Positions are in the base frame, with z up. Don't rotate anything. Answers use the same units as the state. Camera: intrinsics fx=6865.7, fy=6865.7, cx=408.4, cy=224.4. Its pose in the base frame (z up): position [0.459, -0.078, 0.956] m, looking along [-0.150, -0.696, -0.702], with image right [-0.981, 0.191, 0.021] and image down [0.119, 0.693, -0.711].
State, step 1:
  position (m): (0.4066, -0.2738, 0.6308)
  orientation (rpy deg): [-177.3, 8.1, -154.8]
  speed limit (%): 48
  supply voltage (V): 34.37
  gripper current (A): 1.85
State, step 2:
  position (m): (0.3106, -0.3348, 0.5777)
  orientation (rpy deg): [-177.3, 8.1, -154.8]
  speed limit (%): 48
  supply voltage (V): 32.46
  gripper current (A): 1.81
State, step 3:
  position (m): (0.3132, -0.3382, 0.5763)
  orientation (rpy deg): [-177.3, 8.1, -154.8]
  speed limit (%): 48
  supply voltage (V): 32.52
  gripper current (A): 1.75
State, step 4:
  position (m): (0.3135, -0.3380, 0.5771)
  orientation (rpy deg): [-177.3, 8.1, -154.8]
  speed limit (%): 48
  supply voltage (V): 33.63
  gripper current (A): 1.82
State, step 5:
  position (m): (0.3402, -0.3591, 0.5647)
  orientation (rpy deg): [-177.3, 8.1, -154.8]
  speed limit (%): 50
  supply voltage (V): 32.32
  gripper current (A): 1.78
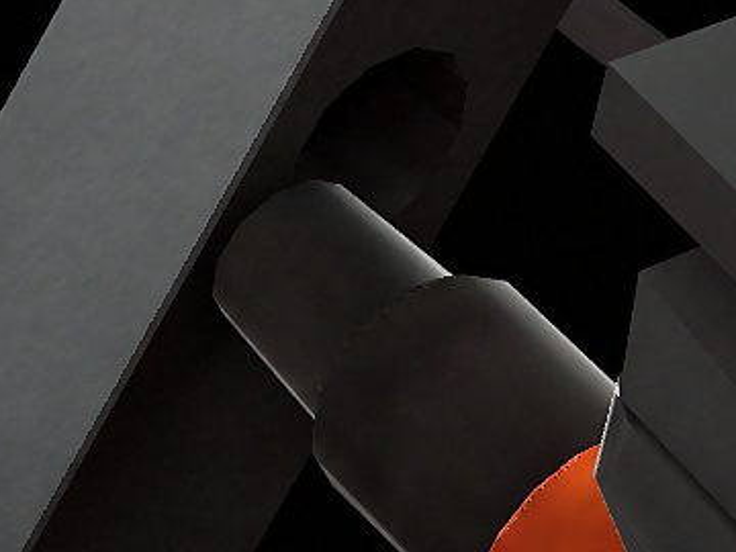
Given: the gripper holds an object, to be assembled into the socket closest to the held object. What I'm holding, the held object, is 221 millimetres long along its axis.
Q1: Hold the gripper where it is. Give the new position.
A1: (0.3402, -0.3591, 0.5647)
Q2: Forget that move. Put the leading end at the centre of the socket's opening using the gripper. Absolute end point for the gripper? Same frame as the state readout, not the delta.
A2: (0.3310, -0.3670, 0.5672)
